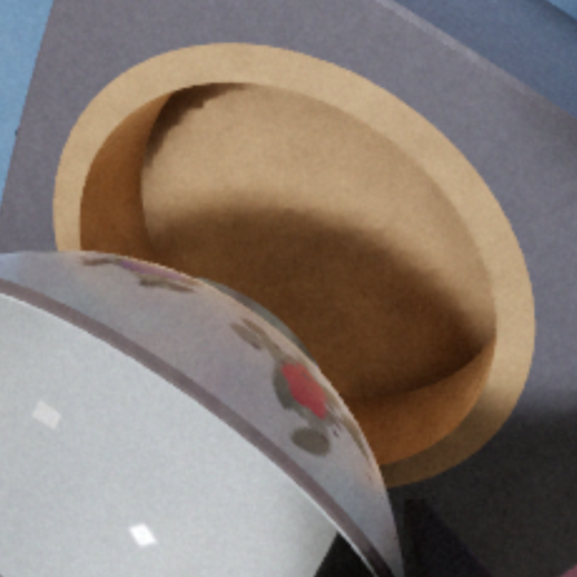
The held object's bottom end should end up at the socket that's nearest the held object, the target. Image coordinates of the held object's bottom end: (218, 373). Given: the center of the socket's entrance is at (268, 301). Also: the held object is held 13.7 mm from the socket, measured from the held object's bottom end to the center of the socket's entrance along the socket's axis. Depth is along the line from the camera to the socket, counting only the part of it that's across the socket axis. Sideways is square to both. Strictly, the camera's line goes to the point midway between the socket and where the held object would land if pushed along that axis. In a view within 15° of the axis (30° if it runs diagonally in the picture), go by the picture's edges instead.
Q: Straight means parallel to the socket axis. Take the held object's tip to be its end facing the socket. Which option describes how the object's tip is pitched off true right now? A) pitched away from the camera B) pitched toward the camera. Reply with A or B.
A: B
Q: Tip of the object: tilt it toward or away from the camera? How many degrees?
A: Away, 4°
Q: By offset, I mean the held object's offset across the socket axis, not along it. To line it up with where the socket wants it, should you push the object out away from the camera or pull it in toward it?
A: Pull in
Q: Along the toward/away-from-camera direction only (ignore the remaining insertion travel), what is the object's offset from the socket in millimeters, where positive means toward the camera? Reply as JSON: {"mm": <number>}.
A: {"mm": -7}
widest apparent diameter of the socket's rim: 454 px
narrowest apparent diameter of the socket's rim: 339 px
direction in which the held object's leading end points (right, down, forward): [0.32, -0.48, 0.81]
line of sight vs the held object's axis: 53°
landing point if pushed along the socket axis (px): (252, 326)
